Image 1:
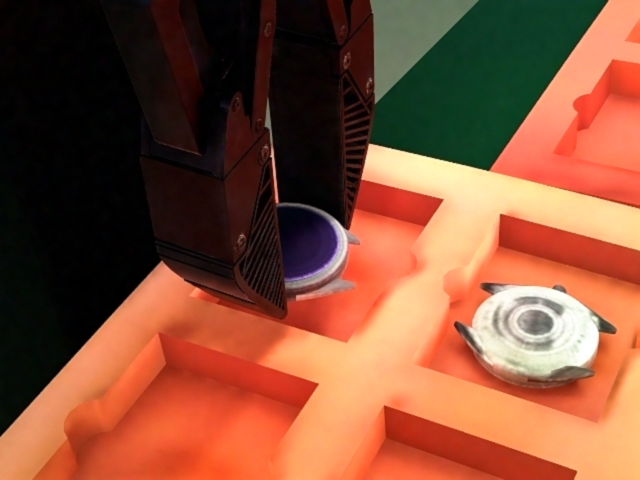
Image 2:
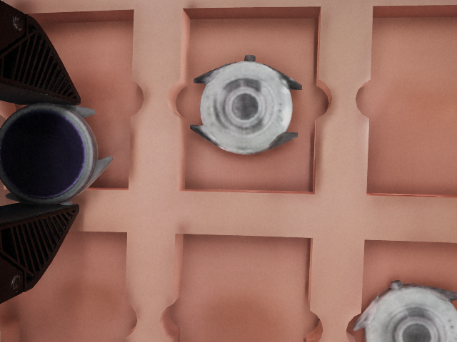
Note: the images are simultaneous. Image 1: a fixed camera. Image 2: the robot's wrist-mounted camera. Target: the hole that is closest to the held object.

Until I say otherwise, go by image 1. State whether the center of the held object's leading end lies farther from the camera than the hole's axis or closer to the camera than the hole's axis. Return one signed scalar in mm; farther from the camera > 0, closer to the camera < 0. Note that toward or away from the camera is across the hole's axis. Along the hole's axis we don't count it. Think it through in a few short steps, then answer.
Image 1: leading end at (285, 263), hole at (322, 246)
Image 2: leading end at (53, 154), hole at (68, 101)
Let g be the gap along the axis, d the offset away from image 1's camera, and s the offset to the right in image 1
s ≈ -13.3 mm
In image 1 it looks -4.6 mm out along the axis: 0.75 g + 0.66 d + 0.02 s = -4.6
In image 2 it looks 23.5 mm across the axis (down is positive): -0.7 d - 0.72 s = 23.5
Solving: g = 11.7 mm, d = -19.9 mm
Answer: -19.9
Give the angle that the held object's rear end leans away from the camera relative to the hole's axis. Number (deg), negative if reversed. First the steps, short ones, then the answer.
If it were straight, the held object would be seen about 48° from end-on
It's seen about 45° from end-on
Its rear end leans 48 - 45 = 3° closer to the camera, so its leading end points farther from the camera
Answer: -3
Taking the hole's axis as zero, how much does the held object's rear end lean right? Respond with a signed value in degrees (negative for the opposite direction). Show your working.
Leading end at (285, 263)
10 mm back along its center line: (285, 241)
If it were straight, that would be at (282, 241)
The difference has a component of 2.1 px right
At about 3.05 px/mm, that's 2.1 / 3.05 = 0.7 mm
Its rear end leans asin(0.7 / 10) = 4° that way, so its leading end points left
Answer: +4
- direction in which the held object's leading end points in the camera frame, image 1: [0.00, 0.73, 0.69]
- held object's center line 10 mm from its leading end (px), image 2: (42, 154)
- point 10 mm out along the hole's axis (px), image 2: (57, 98)
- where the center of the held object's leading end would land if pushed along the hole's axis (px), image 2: (66, 154)
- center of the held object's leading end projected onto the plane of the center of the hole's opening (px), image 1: (289, 289)
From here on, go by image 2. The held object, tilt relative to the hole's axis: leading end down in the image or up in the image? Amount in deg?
1° down
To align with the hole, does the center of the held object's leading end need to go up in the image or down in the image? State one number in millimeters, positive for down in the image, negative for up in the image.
-23.9
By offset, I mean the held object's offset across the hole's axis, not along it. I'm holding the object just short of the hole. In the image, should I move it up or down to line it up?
up
